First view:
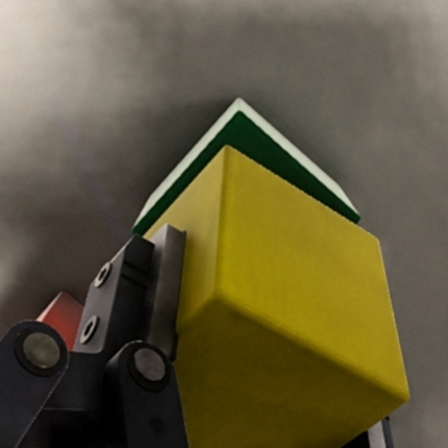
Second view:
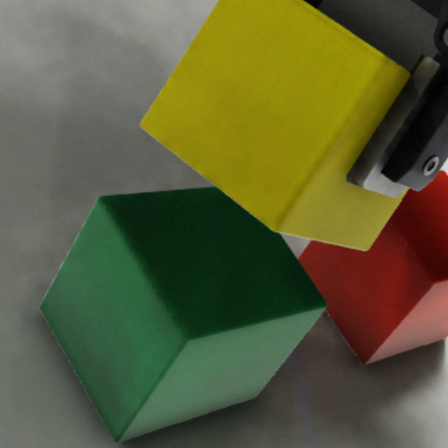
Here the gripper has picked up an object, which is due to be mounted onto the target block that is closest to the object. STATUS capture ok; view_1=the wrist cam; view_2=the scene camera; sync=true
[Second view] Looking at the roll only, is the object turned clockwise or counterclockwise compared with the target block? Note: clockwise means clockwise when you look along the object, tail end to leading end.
counterclockwise
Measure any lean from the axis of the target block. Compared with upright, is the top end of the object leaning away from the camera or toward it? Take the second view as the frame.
away
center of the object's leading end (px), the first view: (246, 250)
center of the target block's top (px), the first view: (245, 225)
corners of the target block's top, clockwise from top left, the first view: (239, 108), (363, 218), (252, 338), (128, 232)
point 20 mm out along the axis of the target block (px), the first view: (246, 244)
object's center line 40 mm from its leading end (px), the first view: (243, 376)
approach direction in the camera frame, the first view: [-0.01, -0.12, 0.99]
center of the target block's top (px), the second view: (220, 252)
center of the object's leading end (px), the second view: (260, 193)
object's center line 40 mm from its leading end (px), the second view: (341, 68)
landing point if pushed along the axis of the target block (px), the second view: (220, 252)
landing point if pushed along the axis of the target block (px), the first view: (245, 226)
